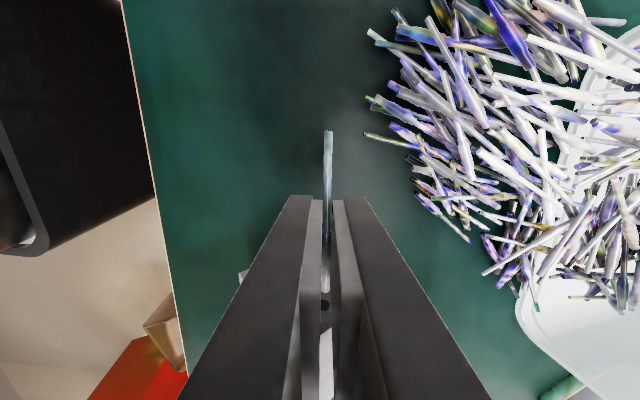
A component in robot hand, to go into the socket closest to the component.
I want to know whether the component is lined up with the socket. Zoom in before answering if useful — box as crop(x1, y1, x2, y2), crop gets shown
crop(220, 150, 450, 380)
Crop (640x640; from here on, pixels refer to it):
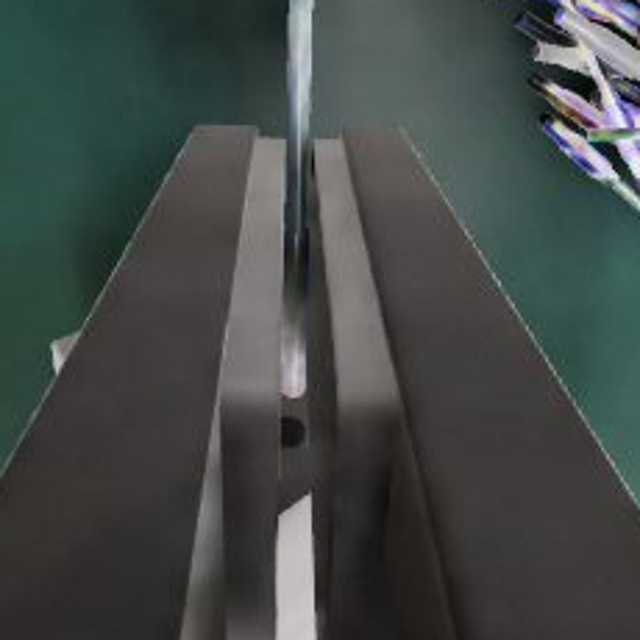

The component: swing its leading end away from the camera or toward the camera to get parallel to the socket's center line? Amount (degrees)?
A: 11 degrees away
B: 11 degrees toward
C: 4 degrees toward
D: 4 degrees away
D

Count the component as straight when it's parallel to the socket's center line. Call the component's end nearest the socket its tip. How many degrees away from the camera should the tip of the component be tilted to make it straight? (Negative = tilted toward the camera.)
4°

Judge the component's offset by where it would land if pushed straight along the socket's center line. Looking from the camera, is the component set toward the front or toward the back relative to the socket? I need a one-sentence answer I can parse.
It is set toward the front.

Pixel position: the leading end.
(292, 390)

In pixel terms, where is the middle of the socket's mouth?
(288, 431)

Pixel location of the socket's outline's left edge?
(269, 430)

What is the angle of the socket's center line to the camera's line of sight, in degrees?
42

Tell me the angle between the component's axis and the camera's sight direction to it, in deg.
49

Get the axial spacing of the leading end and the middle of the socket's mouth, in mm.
16.4

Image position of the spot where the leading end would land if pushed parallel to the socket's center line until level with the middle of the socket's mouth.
(288, 485)

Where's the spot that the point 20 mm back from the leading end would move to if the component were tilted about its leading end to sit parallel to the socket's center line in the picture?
(299, 248)
